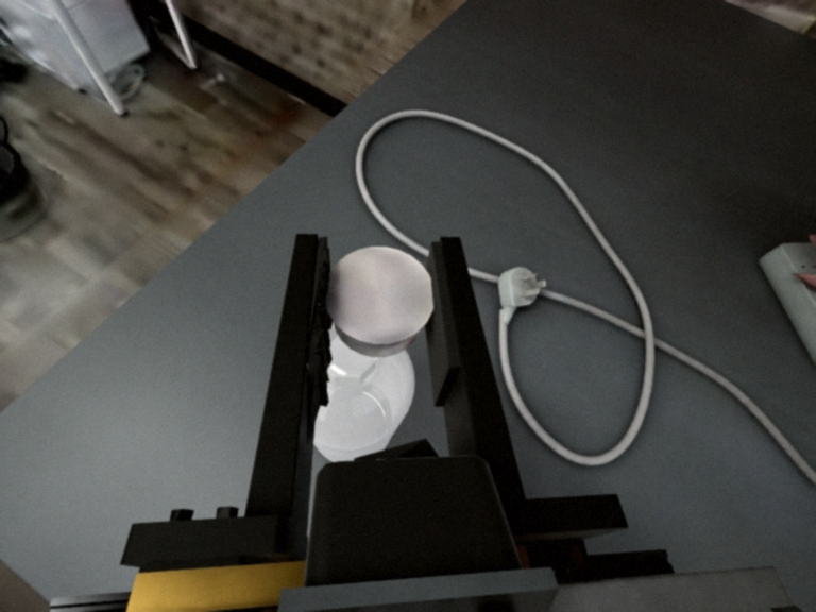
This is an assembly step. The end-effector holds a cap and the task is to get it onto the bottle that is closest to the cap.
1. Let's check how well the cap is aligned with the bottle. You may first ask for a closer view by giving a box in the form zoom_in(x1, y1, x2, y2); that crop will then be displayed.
zoom_in(260, 210, 480, 430)
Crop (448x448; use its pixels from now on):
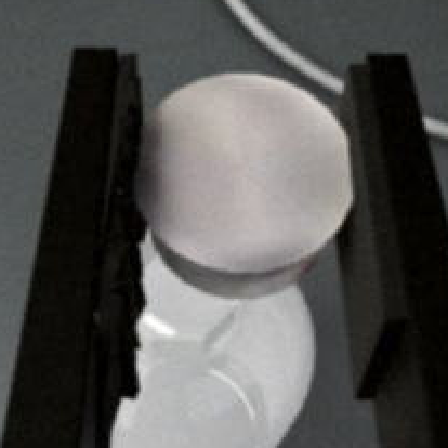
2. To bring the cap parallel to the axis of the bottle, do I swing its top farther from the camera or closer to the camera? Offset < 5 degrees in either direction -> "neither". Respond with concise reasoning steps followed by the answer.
Bottom at (240, 212)
10 mm back along its center line: (242, 186)
If it were straight, that would be at (243, 186)
The difference has a component of 0.6 px farther from the camera
At about 5.6 px/mm, that's 0.6 / 5.6 = 0.1 mm
Its top leans asin(0.1 / 10) = 1° that way, so its bottom points closer to the camera
Final answer: neither
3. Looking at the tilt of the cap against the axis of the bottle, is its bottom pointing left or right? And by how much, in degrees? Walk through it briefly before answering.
Bottom at (240, 212)
10 mm back along its center line: (242, 186)
If it were straight, that would be at (243, 186)
The difference has a component of 0.4 px left
At about 6.24 px/mm, that's 0.4 / 6.24 = 0.1 mm
Its top leans asin(0.1 / 10) = 1° that way, so its bottom points right
Final answer: Right, 1 degree
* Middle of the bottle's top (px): (177, 280)
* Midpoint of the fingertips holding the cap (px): (240, 116)
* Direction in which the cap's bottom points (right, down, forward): [-0.11, 0.44, 0.89]
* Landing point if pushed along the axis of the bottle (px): (233, 275)
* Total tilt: 1 degree
